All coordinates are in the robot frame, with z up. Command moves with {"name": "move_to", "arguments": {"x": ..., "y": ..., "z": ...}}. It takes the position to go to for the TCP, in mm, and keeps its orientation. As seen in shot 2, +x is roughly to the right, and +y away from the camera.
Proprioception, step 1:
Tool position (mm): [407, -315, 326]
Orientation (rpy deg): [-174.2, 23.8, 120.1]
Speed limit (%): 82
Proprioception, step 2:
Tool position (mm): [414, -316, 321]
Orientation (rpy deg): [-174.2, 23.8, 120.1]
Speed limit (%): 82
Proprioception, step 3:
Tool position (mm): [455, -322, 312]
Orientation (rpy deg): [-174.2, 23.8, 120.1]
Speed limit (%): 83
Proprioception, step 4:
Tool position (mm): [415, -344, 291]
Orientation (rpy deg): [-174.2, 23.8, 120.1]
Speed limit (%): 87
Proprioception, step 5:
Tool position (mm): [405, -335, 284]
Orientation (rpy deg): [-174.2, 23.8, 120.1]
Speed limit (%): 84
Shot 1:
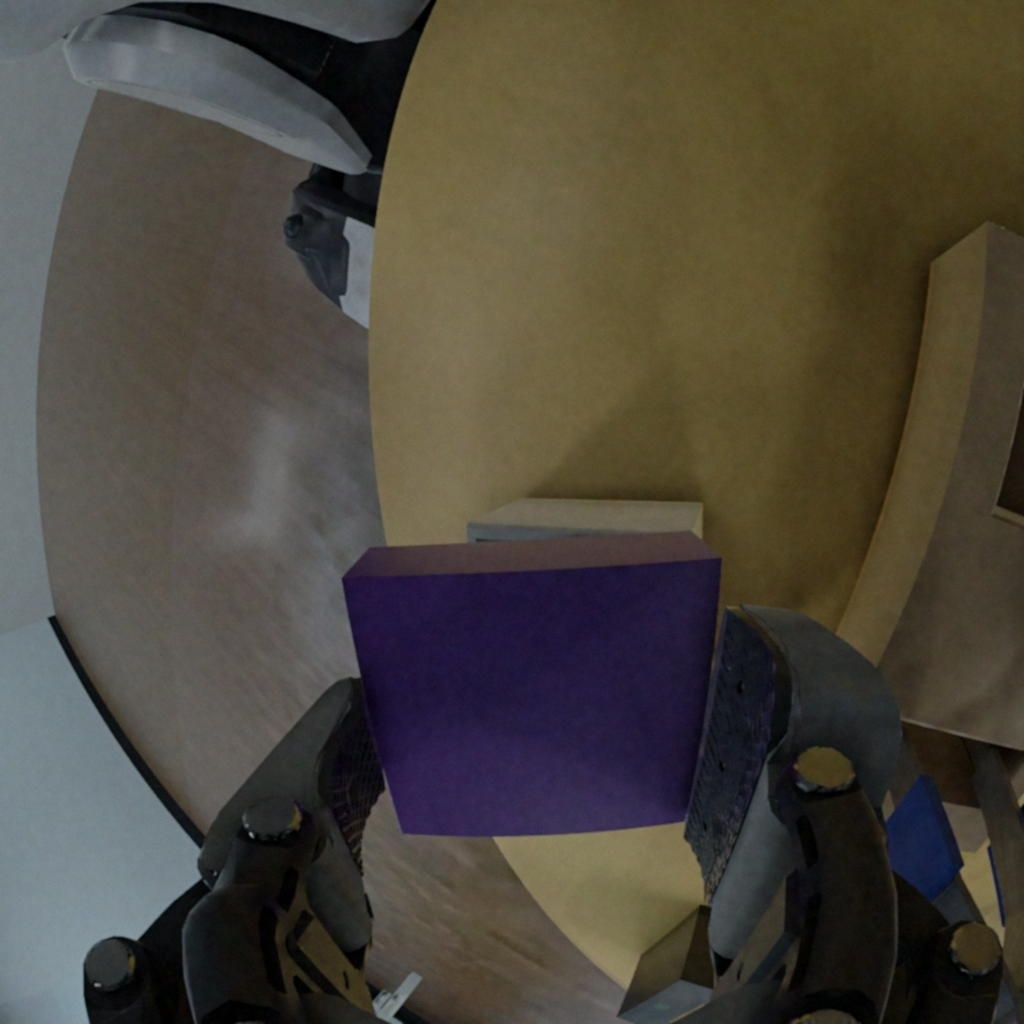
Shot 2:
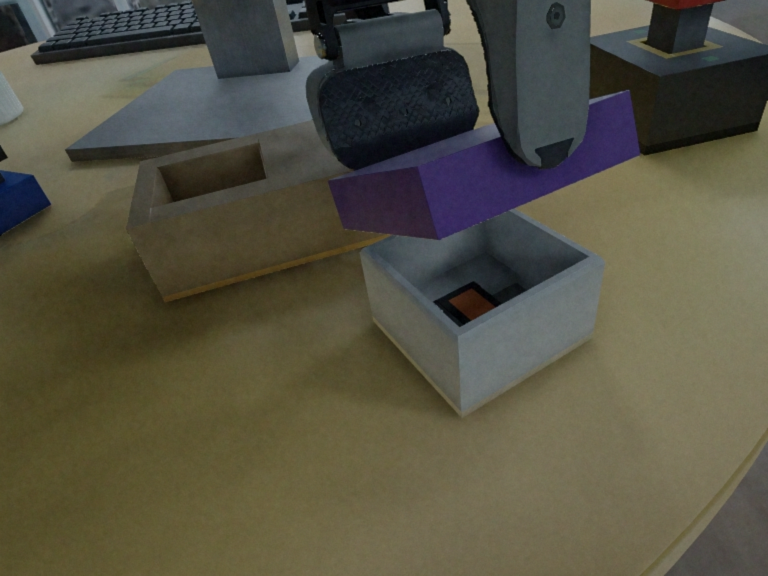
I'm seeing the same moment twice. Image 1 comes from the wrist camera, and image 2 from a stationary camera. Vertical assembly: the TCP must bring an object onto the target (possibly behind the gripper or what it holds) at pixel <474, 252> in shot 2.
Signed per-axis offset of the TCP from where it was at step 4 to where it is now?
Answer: [-10, 9, -7]

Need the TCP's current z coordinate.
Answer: 284 mm

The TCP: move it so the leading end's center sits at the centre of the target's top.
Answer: {"name": "move_to", "arguments": {"x": 405, "y": -335, "z": 263}}

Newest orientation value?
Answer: [-174.2, 23.8, 120.1]
